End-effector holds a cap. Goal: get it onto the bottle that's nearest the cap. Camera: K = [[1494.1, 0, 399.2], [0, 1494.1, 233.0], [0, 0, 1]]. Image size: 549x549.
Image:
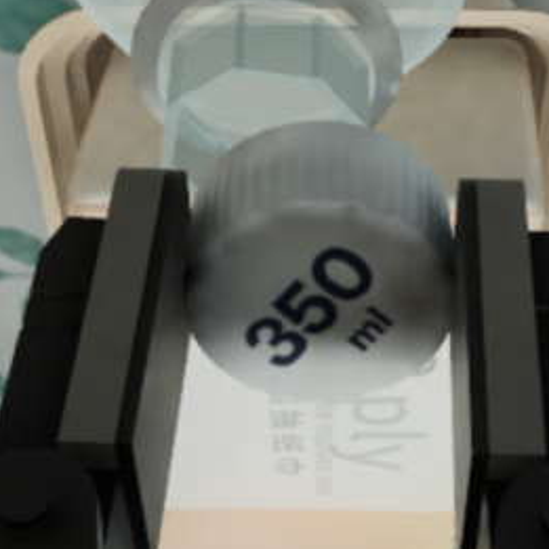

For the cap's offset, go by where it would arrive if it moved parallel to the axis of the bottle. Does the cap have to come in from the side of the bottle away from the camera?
Yes
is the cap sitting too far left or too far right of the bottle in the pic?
too far right
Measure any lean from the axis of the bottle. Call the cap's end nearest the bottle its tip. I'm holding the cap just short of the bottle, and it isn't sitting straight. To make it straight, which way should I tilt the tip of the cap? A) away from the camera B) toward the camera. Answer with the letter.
B
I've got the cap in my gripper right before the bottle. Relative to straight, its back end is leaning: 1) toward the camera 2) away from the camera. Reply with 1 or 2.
1
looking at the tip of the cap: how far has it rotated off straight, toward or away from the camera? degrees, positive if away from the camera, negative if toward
+7.4°
